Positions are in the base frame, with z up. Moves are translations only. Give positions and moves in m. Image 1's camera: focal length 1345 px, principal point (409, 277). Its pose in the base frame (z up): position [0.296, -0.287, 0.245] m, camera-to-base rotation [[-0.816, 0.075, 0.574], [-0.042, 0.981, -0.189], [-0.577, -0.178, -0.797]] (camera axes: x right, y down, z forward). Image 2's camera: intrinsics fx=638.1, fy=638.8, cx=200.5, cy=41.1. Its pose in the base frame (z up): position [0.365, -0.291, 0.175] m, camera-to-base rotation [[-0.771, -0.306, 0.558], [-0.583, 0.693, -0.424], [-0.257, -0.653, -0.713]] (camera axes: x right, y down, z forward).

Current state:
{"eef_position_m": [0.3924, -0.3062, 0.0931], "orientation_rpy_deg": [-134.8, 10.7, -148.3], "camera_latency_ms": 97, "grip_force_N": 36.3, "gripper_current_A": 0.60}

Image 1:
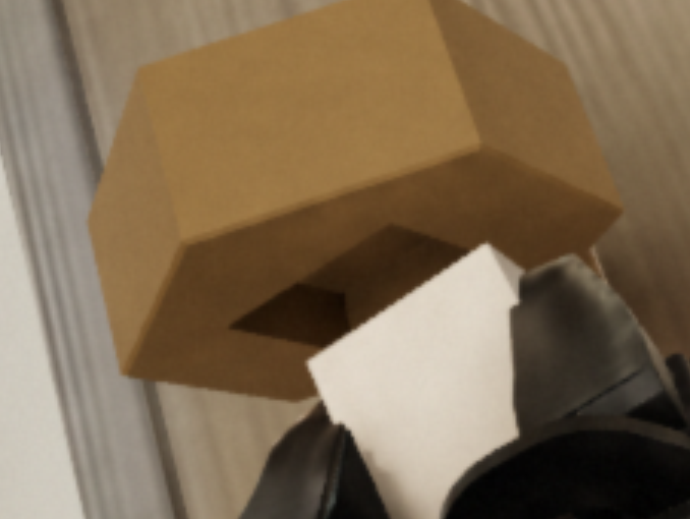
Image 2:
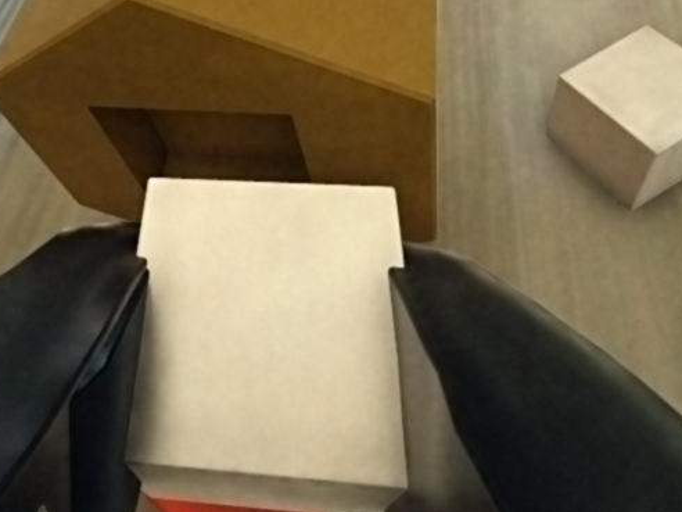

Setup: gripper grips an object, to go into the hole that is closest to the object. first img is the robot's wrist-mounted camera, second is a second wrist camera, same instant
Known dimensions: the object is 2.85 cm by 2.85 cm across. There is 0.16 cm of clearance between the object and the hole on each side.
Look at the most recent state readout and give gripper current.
0.60 A
